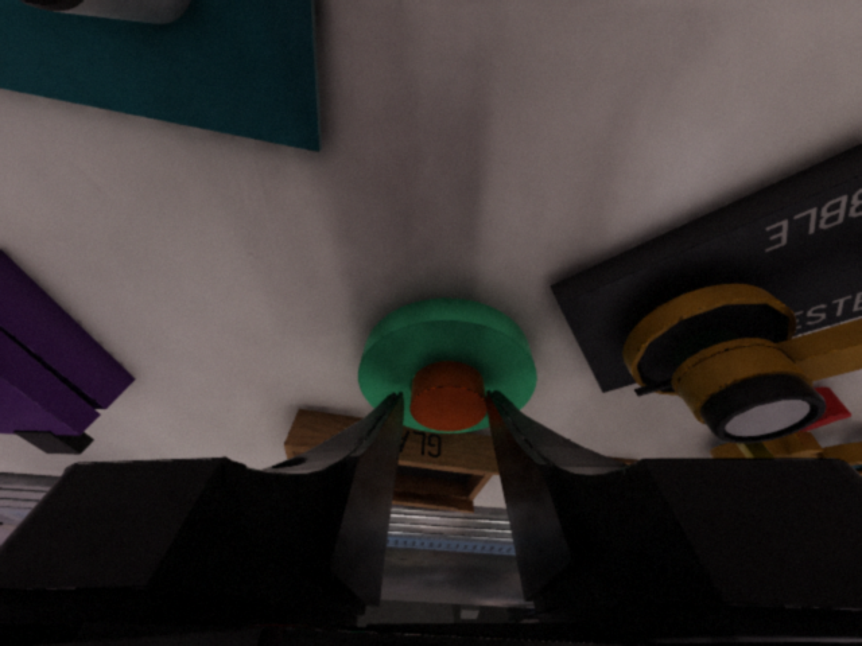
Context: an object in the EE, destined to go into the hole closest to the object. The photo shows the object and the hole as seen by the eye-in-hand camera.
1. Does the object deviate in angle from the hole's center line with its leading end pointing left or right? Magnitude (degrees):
Left, 0.8 degrees

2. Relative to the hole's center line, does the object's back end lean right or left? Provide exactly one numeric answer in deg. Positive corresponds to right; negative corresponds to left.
+0.8

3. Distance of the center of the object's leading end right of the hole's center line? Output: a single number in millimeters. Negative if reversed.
+1

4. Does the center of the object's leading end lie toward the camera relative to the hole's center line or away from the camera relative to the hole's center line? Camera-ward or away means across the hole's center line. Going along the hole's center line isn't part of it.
Toward

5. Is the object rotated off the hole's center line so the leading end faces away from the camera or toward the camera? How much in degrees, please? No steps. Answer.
Away, 1.0 degrees
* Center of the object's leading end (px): (447, 385)
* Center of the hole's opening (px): (446, 388)
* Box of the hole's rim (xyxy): [409, 363, 482, 408]
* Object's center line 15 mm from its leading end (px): (448, 410)
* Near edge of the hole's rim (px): (445, 363)
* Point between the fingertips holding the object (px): (447, 385)
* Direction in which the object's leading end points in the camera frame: [0.02, -0.64, 0.77]
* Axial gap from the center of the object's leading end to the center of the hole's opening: 1 mm
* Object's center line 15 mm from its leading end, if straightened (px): (447, 411)
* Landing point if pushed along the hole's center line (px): (447, 384)
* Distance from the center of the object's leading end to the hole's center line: 3 mm
